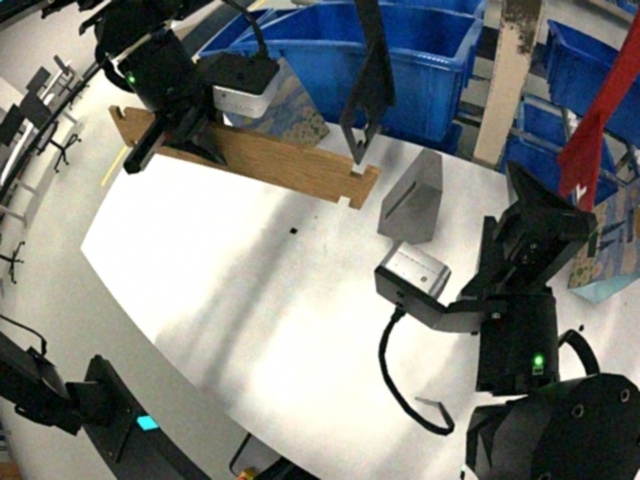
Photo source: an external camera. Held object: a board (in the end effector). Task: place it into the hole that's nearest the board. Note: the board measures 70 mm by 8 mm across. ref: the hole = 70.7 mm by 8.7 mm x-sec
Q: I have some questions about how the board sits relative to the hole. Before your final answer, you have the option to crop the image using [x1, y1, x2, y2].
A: [180, 10, 520, 350]
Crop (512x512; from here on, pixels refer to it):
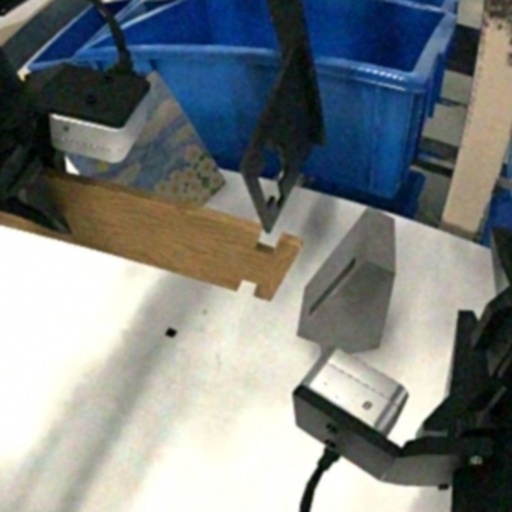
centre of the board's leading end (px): [285, 273]
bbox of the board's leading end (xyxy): [270, 237, 304, 303]
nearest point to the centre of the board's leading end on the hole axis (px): [286, 271]
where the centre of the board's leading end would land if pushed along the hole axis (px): [329, 289]

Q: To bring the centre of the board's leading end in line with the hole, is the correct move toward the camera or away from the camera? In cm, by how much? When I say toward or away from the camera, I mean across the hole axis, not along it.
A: Can't tell exactly from this view: somewhere between 0.60 cm toward and 0.80 cm away. A closer look or another angle would help.

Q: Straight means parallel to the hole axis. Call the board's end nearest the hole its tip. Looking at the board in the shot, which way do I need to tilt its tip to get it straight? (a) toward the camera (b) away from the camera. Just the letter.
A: b

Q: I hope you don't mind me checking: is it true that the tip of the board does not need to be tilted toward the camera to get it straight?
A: Yes

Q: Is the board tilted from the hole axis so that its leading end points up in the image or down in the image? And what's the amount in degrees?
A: up, 2°

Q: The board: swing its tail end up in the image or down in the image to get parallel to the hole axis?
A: up
